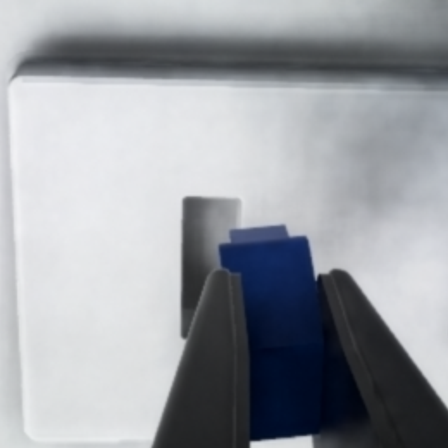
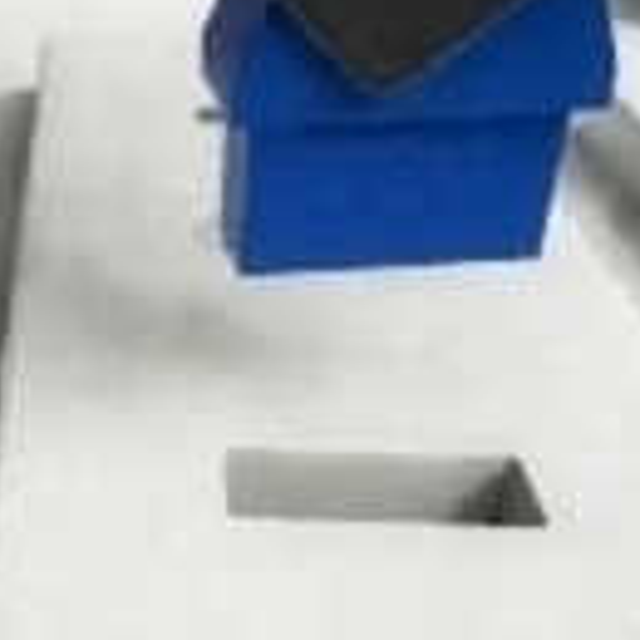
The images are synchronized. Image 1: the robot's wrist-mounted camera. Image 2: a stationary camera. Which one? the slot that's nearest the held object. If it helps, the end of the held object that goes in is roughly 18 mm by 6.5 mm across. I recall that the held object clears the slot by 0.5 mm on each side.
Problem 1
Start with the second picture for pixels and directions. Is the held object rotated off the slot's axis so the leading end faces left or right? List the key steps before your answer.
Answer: Leading end at (375, 243)
10 mm back along its center line: (396, 82)
If it were straight, that would be at (403, 82)
The difference has a component of 7.1 px left
At about 18.19 px/mm, that's 7.1 / 18.19 = 0.4 mm
Its tail end leans asin(0.4 / 10) = 2° that way, so its leading end points right
=> right
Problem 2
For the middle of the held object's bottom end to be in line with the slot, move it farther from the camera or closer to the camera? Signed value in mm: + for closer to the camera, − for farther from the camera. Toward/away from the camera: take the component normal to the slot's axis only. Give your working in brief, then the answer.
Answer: The second picture: leading end at (375, 243), slot at (377, 483)
The first picture: leading end at (263, 300), slot at (211, 269)
Let g be the gap along the axis, d the offset away from the second picture's camera, and s the offset to the right in the second picture
s ≈ -2.8 mm
In the second picture it looks 14.3 mm out along the axis: 0.81 g + 0.58 d + 0.01 s = 14.3
In the first picture it looks 5.9 mm across the axis (right is positive): 0.94 d - 0.35 s = 5.9
Solving: g = 13.9 mm, d = 5.2 mm
=> 5.2
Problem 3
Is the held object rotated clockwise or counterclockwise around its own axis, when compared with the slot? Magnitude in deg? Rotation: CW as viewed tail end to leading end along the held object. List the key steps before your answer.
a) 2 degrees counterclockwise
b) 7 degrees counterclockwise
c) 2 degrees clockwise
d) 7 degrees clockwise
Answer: Across its leading end, its midline runs from (229, 251) to (519, 234)
Matched to the slot, that would run from (226, 244) to (525, 242)
So it's rolled about 7° counterclockwise
=> b
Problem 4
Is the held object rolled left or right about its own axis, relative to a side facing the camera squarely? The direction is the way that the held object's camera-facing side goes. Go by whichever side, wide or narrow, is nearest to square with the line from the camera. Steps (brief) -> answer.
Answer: Across its leading end, its midline runs from (229, 251) to (519, 234)
Square to the camera, that would run from (227, 229) to (530, 258)
So it's rolled about 20° right
=> right
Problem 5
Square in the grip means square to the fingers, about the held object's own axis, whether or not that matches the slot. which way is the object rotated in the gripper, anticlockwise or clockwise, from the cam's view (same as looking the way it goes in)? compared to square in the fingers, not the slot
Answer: anticlockwise
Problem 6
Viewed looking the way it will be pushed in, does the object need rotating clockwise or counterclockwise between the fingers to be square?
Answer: clockwise
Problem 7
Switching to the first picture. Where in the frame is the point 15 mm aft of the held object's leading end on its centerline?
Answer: (274, 349)
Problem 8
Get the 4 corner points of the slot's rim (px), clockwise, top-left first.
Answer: (182, 196), (242, 197), (238, 339), (181, 339)
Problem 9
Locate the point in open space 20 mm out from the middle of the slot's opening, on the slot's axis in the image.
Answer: (215, 331)
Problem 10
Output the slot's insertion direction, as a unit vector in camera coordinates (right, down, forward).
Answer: [-0.08, -0.35, 0.93]
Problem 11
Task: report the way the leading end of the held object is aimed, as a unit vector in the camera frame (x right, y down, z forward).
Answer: [-0.08, -0.31, 0.95]
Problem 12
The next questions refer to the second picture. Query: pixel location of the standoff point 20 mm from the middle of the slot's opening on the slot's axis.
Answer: (436, 188)
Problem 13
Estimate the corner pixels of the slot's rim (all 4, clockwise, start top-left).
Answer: (217, 443), (516, 453), (550, 526), (227, 516)
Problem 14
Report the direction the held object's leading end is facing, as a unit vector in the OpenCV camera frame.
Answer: [0.02, 0.83, 0.56]
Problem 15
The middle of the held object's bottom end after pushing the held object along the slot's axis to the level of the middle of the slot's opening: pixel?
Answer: (342, 430)
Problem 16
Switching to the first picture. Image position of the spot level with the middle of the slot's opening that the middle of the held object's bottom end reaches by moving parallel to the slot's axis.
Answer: (256, 260)
